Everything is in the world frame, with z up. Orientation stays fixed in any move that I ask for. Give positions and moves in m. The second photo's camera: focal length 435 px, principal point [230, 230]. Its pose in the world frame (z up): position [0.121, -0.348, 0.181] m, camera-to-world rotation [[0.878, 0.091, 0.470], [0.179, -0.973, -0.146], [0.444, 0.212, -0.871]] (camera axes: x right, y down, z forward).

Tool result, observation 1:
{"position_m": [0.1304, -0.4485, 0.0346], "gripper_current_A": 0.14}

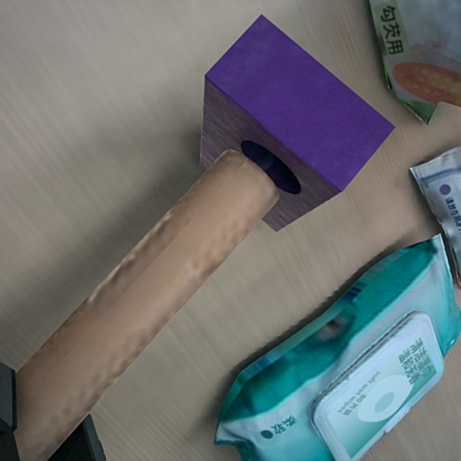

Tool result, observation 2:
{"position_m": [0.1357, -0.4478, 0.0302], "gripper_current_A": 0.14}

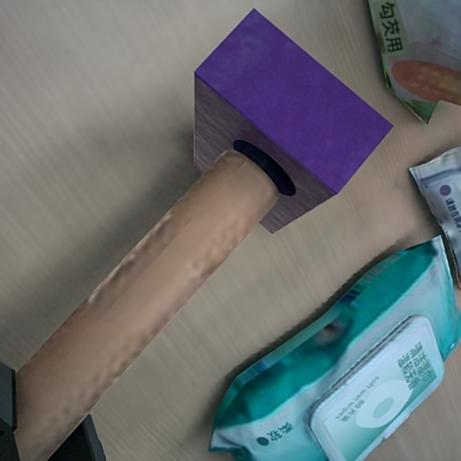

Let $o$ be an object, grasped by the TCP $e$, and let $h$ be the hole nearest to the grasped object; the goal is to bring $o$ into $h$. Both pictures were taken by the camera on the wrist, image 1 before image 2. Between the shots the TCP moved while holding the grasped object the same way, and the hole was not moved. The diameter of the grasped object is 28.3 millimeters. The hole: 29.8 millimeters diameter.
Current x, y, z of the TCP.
[0.1357, -0.4478, 0.0302]

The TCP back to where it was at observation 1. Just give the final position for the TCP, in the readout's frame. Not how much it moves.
[0.1304, -0.4485, 0.0346]

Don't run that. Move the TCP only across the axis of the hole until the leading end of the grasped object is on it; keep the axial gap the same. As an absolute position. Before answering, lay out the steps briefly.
Now at [0.1357, -0.4478, 0.0302]
Move by [-0.0017, 0.0012, 0.0084]
x: 0.1357 - 0.0017 = 0.1340
y: -0.4478 + 0.0012 = -0.4466
z: 0.0302 + 0.0084 = 0.0386
=> [0.1340, -0.4466, 0.0386]

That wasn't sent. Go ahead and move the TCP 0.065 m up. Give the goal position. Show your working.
Now at [0.1357, -0.4478, 0.0302]
Move by [0.0000, 0.0000, 0.0650]
x: 0.1357 + 0.0000 = 0.1357
y: -0.4478 + 0.0000 = -0.4478
z: 0.0302 + 0.0650 = 0.0952
=> [0.1357, -0.4478, 0.0952]

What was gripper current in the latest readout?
0.14 A
